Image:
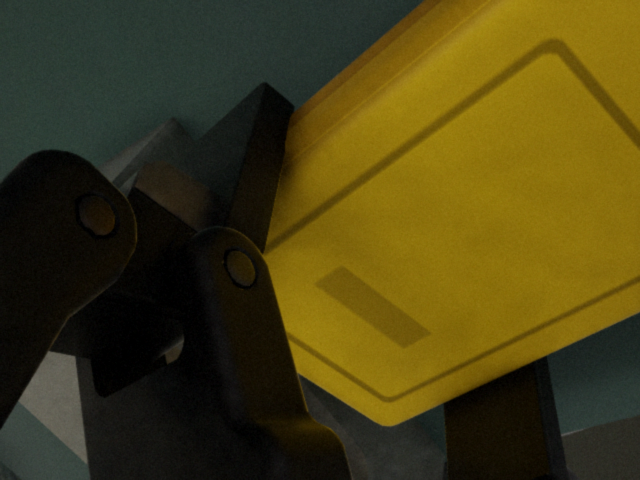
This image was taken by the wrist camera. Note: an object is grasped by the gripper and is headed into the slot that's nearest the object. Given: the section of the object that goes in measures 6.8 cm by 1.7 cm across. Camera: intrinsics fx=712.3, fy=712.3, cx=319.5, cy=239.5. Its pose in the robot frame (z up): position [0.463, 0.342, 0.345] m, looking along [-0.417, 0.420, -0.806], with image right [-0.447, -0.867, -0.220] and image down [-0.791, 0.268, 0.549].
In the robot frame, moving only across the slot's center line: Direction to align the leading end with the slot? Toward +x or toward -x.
-x

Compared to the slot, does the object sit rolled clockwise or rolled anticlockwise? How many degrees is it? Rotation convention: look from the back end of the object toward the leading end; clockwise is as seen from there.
12 degrees anticlockwise

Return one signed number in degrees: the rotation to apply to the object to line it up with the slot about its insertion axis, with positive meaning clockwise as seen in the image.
12

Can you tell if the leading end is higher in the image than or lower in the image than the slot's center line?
Higher

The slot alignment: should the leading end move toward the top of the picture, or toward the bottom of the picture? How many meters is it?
0.0117 m down

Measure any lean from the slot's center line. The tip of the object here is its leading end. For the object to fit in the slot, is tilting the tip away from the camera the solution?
No

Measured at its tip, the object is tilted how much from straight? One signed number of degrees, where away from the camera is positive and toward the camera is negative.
+5°

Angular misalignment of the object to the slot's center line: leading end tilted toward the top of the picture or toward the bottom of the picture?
Down

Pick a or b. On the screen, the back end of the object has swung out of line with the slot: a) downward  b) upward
b

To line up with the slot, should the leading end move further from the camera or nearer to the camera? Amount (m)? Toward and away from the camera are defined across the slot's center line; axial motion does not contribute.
0.0045 m further

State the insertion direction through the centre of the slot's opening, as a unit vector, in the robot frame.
[-0.15, 0.99, 0.00]

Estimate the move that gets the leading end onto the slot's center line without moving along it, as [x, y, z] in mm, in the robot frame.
[-12.2, -1.8, 2.6]

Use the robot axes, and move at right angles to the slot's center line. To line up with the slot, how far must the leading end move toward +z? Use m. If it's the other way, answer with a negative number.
0.0026

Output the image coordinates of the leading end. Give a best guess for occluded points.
(278, 336)

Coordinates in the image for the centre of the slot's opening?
(273, 397)

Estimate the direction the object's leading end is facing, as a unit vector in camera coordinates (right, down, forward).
[-0.69, 0.48, 0.53]

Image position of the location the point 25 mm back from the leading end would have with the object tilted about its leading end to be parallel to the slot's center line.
(376, 296)

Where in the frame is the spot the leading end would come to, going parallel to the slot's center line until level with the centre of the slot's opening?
(243, 350)
